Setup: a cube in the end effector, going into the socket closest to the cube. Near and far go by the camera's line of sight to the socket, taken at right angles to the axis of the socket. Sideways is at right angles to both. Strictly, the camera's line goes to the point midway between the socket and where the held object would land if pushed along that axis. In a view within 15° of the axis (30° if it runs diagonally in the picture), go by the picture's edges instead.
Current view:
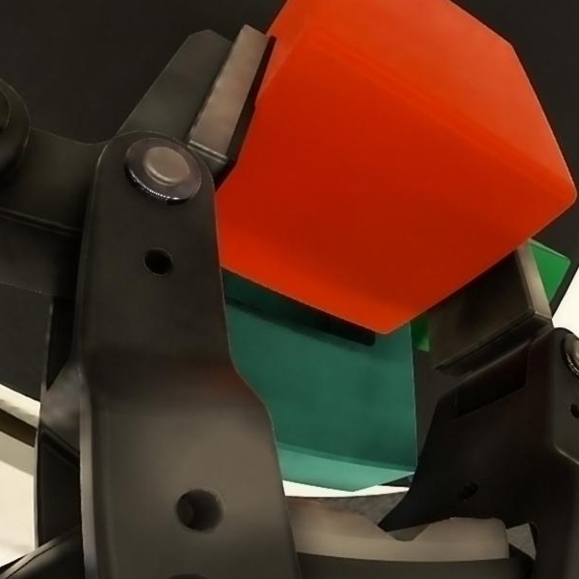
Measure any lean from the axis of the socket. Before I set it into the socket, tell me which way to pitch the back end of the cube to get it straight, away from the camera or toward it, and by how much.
Away from the camera by 3.2°

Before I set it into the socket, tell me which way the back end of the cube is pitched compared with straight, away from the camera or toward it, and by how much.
Toward the camera by 3.2°

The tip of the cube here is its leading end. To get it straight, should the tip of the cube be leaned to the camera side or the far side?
Lean it 3.2° to the camera side.

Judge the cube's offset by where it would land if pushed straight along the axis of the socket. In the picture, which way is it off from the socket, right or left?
left

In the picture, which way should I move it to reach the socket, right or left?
right

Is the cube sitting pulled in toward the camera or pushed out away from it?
Pulled in toward the camera, 6.3 mm.

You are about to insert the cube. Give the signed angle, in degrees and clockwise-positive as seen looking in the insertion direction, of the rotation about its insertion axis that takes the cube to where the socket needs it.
-1.8°

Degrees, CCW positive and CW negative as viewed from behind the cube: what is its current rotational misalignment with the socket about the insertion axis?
-1.8°

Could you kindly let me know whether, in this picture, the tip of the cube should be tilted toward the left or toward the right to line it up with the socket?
The tip should be tilted toward the right.

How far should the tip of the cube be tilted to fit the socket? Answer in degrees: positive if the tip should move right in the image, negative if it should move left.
+2.6°
